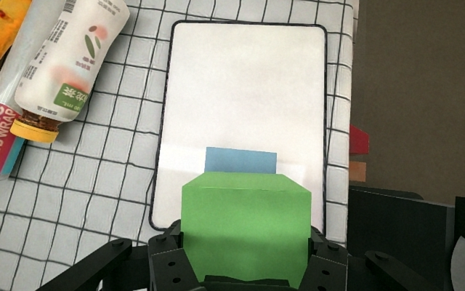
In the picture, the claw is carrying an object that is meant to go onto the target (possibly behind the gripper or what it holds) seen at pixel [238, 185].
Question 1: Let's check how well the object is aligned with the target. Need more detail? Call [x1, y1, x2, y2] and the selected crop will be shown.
[70, 41, 320, 291]
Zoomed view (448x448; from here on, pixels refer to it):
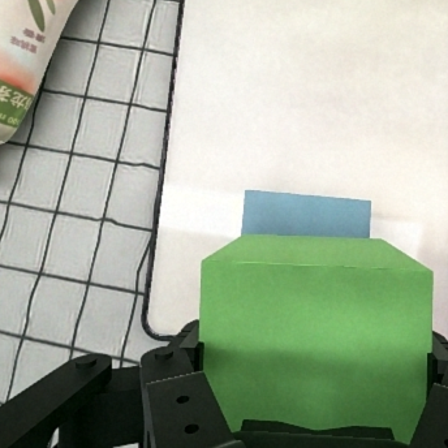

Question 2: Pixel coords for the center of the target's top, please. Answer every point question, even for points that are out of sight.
(302, 259)

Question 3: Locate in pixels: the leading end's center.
(310, 304)

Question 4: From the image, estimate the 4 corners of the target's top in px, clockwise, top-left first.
(244, 188), (373, 199), (365, 336), (230, 322)

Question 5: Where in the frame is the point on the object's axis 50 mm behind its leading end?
(311, 349)

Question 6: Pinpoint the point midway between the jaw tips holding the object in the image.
(311, 336)

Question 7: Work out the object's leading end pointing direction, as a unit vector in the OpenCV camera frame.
[0.05, 0.02, 1.00]

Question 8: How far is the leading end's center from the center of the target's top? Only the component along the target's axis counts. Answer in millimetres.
Hard to tell when looking along the axis: about 3 to 23 mm. A side view would help.

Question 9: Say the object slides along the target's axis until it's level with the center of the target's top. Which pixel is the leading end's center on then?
(310, 302)

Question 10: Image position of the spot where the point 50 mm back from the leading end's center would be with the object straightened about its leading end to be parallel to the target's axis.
(312, 334)

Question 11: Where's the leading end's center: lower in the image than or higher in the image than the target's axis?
lower

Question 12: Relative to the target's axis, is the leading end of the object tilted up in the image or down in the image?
up

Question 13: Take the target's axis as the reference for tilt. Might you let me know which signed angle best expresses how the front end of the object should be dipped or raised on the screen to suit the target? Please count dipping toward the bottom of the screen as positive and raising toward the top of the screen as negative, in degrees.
+6°

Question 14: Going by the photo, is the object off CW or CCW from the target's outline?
It's off 3° CCW.
